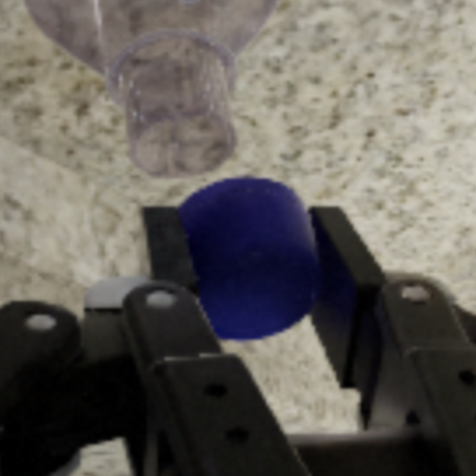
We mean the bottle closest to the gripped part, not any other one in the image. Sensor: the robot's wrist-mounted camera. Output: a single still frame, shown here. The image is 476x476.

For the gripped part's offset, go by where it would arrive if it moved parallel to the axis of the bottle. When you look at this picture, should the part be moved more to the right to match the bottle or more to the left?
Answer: left
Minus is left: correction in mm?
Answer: -8.9 mm
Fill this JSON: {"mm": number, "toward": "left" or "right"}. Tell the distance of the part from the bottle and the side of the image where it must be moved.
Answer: {"mm": 8.9, "toward": "left"}
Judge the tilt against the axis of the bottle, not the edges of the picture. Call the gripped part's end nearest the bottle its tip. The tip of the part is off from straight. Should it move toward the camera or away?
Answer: toward
